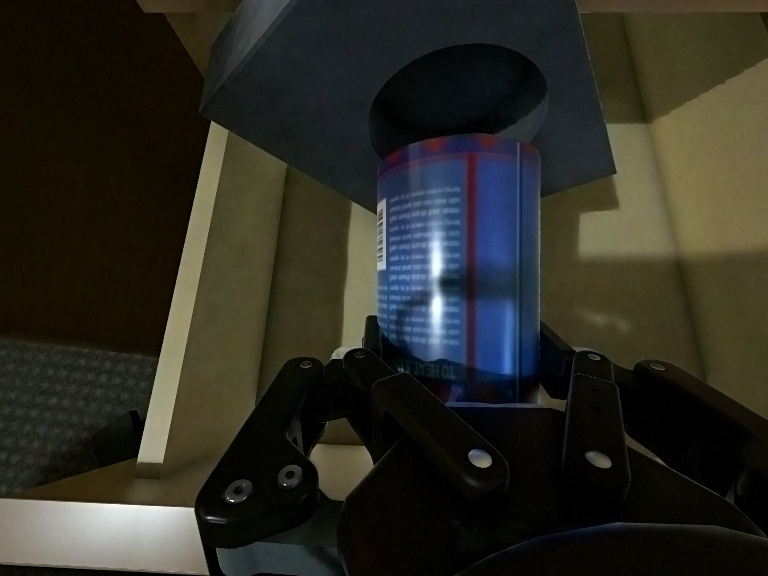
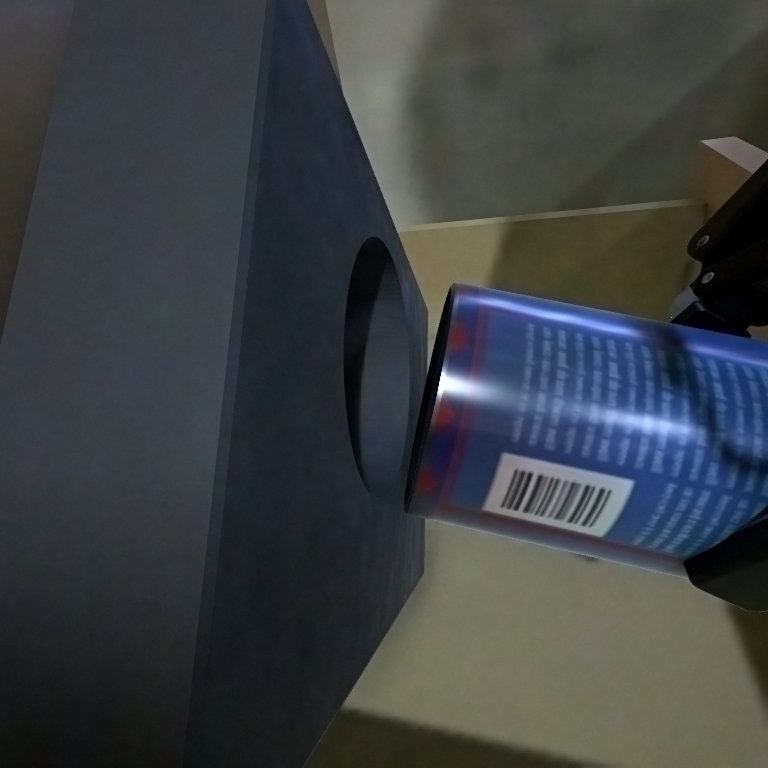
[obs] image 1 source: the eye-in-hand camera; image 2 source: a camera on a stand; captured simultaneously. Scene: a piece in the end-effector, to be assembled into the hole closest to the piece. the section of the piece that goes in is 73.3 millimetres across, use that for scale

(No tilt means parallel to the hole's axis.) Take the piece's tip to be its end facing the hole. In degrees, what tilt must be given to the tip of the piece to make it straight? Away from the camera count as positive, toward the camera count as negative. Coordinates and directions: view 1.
+16°
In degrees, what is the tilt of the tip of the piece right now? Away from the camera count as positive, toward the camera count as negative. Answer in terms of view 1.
-16°
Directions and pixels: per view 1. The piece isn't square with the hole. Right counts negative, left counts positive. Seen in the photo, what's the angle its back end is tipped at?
4°
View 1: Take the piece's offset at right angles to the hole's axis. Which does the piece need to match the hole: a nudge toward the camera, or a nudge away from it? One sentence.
It needs a nudge toward the camera.
